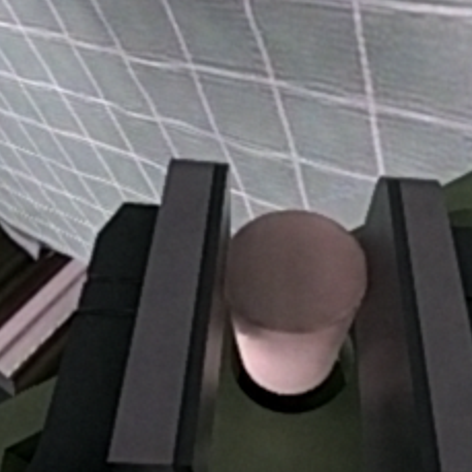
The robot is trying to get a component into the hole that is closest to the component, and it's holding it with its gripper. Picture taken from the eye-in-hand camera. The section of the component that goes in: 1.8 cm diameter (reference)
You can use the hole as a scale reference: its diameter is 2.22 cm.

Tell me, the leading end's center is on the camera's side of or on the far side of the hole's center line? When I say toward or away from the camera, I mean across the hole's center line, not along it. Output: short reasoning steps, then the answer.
Leading end at (288, 351), hole at (292, 354)
Gap along the axis ≈ 5.3 mm
Pushed straight in, it lands at (289, 363)
Its miss has a component of 9.1 px towards the camera
Scale that way ≈ 5.13 px/mm
Offset = 9.1 / 5.13 = 1.8 mm
So: Camera's side
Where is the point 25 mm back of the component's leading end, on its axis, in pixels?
(294, 273)
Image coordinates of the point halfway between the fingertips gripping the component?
(299, 260)
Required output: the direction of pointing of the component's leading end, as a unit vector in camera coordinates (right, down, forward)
[-0.06, 0.49, 0.87]
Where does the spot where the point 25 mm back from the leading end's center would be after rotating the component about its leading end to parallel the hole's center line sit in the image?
(288, 273)
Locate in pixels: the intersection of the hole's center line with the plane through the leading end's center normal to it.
(292, 341)
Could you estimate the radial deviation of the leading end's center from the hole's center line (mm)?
1.9 mm
